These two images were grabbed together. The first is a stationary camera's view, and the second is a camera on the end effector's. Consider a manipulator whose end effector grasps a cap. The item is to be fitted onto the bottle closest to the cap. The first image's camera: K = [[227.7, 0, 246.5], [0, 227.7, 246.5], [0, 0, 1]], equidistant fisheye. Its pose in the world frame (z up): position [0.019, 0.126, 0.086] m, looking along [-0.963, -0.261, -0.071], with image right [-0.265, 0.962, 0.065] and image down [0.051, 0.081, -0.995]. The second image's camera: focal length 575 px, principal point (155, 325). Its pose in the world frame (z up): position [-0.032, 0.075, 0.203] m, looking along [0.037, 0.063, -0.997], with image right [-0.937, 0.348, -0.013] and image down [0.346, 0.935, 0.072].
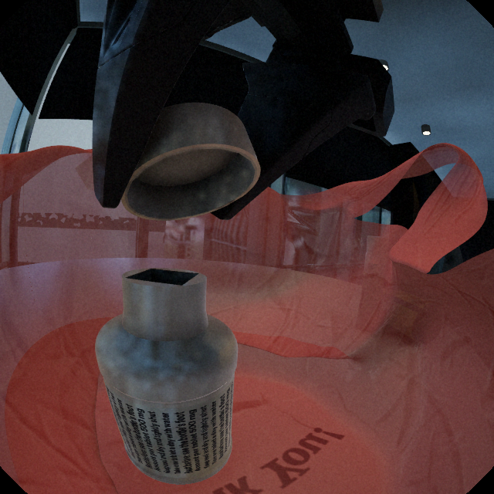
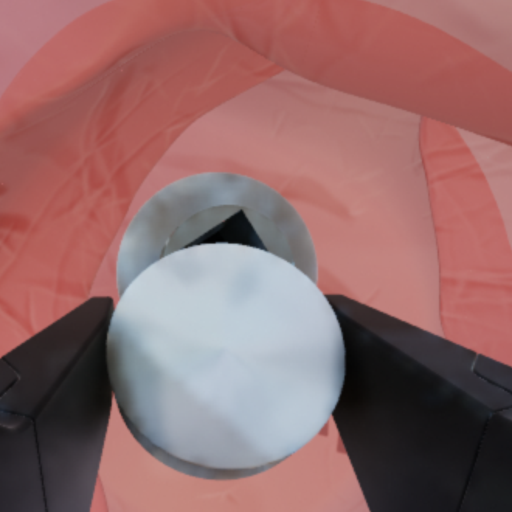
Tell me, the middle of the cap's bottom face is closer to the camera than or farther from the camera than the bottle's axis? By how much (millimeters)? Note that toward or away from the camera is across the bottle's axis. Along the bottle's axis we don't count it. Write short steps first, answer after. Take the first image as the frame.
Leading end at (192, 190), bottle at (164, 275)
Gap along the axis ≈ 27.9 mm
Pushed straight on, it lands at (187, 289)
Its miss has a component of 13.5 px closer to the camera
Scale that way ≈ 0.73 px/mm
Offset = 13.5 / 0.73 = 18.5 mm
Final answer: closer, 18.5 mm
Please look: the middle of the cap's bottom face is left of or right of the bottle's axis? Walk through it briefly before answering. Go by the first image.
Leading end at (192, 190), bottle at (164, 275)
Gap along the axis ≈ 27.9 mm
Pushed straight on, it lands at (187, 289)
Its miss has a component of 23.1 px right
Scale that way ≈ 3.06 px/mm
Offset = 23.1 / 3.06 = 7.5 mm
Final answer: right
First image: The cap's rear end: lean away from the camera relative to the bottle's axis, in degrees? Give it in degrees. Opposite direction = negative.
21
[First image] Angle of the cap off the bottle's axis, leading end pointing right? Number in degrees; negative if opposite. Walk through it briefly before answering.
Leading end at (192, 190)
10 mm back along its center line: (186, 162)
If it were straight, that would be at (195, 156)
The difference has a component of 8.6 px left
At about 3.41 px/mm, that's 8.6 / 3.41 = 2.5 mm
Its rear end leans asin(2.5 / 10) = 14° that way, so its leading end points right
Final answer: 14
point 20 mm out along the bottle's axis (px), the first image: (166, 219)
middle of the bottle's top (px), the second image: (227, 272)
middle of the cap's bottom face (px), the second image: (217, 372)
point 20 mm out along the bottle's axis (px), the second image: (238, 269)
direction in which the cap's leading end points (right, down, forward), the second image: [0.01, 0.36, 0.93]
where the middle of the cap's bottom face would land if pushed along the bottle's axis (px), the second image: (206, 354)
